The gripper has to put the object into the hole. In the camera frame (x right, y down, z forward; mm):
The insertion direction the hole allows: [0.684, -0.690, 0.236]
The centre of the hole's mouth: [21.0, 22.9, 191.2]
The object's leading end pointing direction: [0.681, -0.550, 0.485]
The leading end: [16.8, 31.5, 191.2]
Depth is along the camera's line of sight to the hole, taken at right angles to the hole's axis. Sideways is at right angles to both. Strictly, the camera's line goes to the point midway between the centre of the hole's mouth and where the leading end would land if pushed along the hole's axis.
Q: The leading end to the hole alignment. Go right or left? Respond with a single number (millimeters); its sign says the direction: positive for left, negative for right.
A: 2.6

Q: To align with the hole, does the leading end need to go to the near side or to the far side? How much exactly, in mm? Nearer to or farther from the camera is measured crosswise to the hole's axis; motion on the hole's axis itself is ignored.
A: 2.6 mm to the near side

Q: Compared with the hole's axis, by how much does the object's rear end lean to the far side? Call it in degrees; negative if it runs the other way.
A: -16
